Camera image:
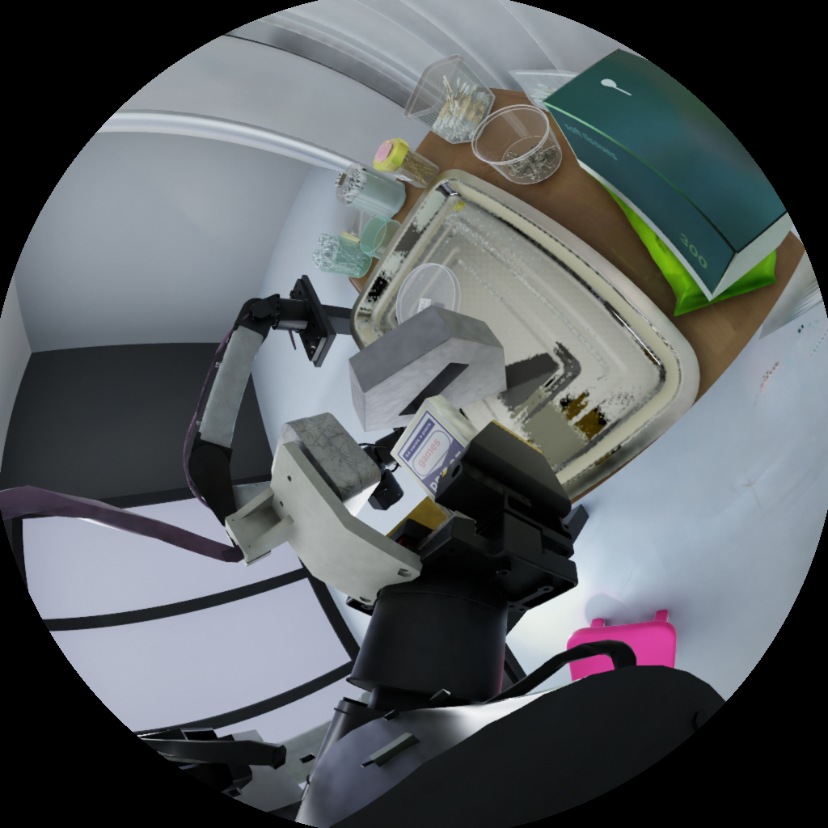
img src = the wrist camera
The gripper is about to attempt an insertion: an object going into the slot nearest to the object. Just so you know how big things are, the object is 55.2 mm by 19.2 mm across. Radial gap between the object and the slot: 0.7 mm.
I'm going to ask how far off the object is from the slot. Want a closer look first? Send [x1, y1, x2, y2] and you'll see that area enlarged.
[310, 340, 480, 510]
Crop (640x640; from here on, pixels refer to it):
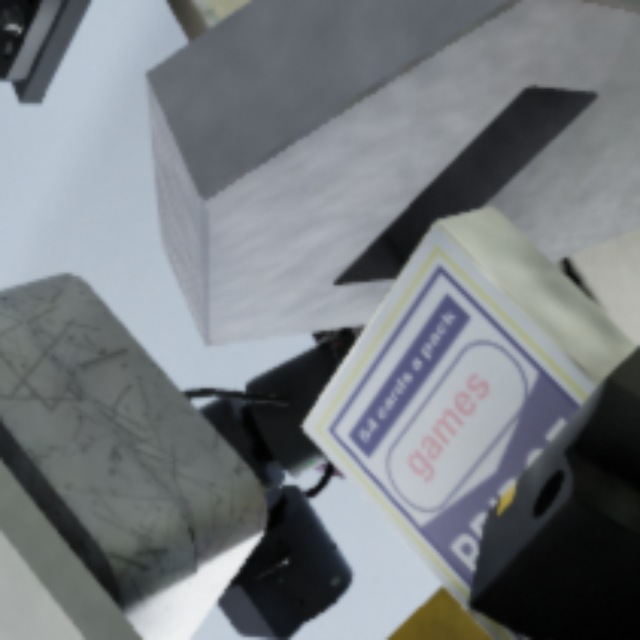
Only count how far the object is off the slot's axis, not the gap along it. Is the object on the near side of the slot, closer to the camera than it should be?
No
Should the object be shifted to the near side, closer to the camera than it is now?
Yes
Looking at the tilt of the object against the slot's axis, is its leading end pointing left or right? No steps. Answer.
left
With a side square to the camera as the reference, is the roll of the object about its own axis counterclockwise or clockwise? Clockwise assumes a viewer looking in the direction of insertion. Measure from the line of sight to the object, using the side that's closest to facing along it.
counterclockwise
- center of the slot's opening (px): (460, 193)
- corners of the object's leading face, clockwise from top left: (432, 217), (493, 202), (357, 401), (296, 427)
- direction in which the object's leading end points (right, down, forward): [-0.65, -0.68, 0.34]
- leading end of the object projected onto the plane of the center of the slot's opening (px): (372, 282)
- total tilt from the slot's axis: 15.8°
